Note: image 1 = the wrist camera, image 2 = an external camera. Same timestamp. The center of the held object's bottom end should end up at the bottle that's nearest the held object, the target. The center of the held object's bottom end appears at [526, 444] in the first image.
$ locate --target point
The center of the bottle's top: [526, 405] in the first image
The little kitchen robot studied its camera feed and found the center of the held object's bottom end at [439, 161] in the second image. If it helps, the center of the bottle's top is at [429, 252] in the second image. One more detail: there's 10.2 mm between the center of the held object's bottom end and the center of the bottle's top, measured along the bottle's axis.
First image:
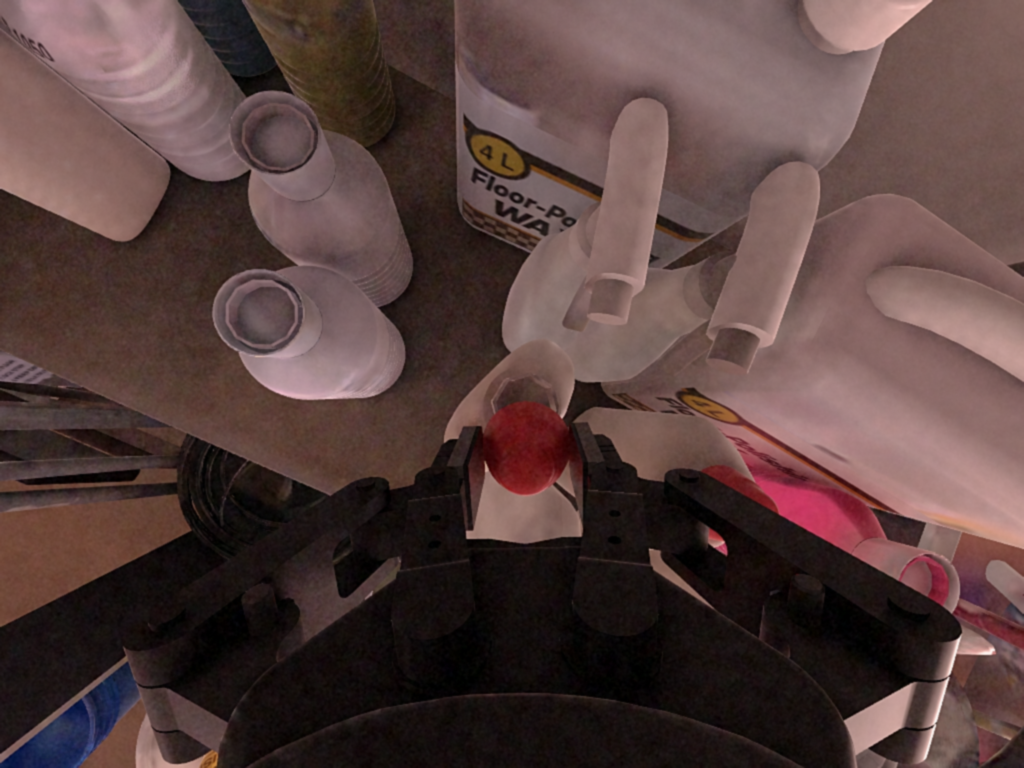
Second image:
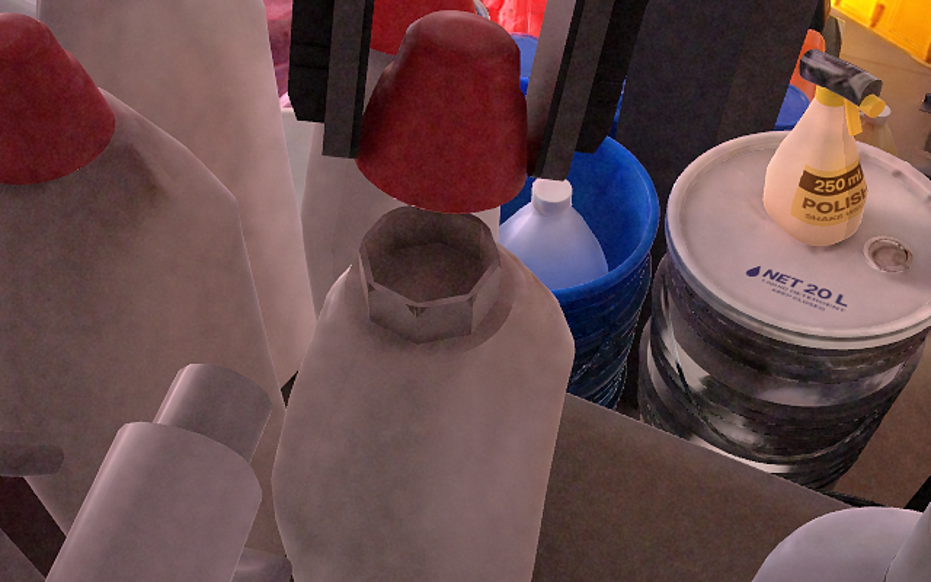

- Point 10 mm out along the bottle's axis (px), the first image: [530, 406]
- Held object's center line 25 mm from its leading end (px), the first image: [525, 464]
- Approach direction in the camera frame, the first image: [-0.12, 0.03, 0.99]
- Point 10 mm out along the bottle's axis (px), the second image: [428, 217]
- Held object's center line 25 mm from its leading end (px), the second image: [462, 49]
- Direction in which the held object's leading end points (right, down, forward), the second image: [-0.18, 0.73, 0.66]
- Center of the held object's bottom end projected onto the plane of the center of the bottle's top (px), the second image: [439, 198]
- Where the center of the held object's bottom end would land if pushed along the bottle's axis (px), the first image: [522, 441]
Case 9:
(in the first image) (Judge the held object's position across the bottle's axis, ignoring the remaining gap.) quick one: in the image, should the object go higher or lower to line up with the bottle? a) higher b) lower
a
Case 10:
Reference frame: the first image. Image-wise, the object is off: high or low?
Low
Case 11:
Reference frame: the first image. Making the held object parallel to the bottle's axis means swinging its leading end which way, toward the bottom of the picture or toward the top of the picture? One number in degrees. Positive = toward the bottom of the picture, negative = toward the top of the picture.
8
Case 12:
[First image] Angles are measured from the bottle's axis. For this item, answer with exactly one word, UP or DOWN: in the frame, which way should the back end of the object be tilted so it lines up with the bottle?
UP
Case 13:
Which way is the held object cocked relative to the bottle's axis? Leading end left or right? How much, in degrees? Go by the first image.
Right, 10 degrees
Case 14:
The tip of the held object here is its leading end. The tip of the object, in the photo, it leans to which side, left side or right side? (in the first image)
right
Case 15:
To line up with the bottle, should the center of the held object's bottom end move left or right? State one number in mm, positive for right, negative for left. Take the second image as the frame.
-2.2
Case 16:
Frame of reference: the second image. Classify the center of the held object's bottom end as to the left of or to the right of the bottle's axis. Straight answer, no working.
Right
